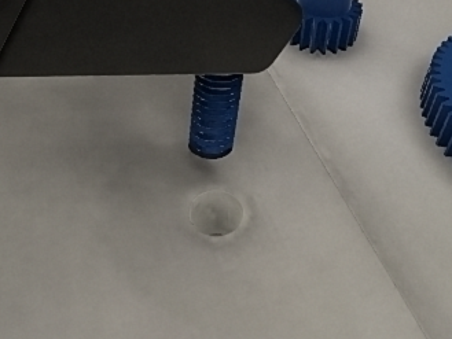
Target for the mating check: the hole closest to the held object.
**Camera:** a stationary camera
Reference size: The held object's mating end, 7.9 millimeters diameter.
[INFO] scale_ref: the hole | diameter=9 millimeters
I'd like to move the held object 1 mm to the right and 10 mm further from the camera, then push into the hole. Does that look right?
No. That move goes the wrong way. Swing the held object's back end 6° to the left and 10° nearer to the camera, pivoting on its leading end. Shift the held object 1 mm to the right and 10 mm nearer to the camera. Then push it straight in.
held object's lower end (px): (210, 145)
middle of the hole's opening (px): (216, 211)
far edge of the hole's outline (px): (215, 190)
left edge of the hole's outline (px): (189, 212)
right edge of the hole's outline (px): (242, 211)
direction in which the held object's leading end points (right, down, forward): [-0.09, 0.86, 0.49]
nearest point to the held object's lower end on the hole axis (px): (215, 190)
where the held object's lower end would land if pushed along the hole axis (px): (210, 167)
